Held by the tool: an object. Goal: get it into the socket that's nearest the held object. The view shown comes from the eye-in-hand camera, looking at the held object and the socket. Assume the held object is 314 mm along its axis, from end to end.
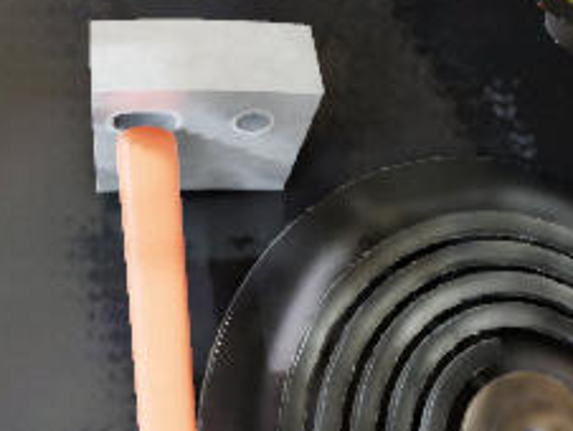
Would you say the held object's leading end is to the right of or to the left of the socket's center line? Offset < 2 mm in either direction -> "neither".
neither
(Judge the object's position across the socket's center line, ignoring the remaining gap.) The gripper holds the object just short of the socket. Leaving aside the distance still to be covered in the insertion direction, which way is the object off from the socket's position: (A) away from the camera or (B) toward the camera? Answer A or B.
A
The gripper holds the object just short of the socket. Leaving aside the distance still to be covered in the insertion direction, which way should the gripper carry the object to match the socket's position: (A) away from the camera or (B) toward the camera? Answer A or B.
B
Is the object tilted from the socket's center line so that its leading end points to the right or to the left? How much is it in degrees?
1 degree left
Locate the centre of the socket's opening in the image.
(144, 122)
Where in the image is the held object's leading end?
(145, 130)
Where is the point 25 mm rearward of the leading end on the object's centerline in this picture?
(150, 203)
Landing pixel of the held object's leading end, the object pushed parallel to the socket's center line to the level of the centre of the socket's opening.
(145, 126)
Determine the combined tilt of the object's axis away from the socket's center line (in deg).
1
